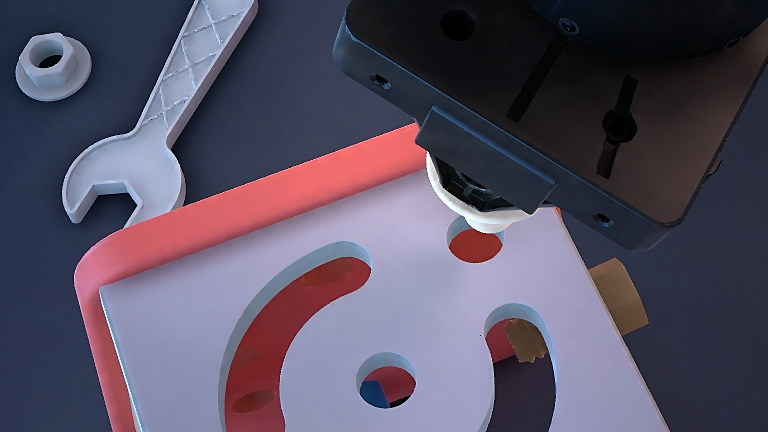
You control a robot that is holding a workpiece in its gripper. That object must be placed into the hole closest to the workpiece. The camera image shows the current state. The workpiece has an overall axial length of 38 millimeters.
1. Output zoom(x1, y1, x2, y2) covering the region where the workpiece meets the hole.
zoom(430, 160, 580, 310)
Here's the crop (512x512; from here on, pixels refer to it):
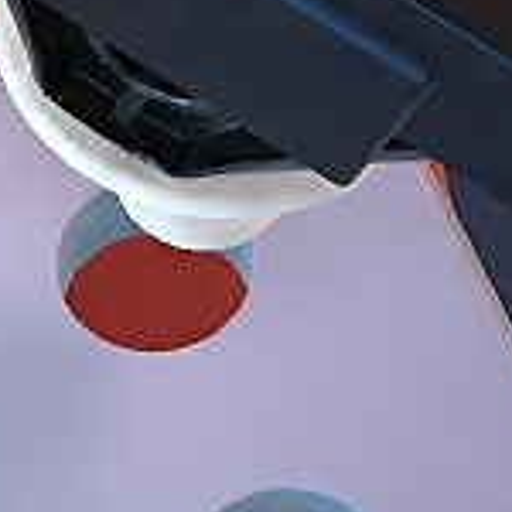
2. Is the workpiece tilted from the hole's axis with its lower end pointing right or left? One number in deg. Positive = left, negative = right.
5
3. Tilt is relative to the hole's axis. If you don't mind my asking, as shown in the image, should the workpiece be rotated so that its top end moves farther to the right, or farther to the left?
Its top end should move 5° farther to the left.
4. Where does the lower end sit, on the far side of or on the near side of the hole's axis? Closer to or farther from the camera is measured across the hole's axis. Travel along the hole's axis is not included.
near side
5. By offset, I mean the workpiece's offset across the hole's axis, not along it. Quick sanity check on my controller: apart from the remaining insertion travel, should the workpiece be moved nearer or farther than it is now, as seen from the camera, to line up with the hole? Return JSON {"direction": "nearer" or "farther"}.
{"direction": "farther"}
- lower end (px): [201, 181]
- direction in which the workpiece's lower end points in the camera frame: [0.00, 0.46, 0.89]
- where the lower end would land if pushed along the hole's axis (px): [206, 293]
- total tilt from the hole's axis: 5 degrees
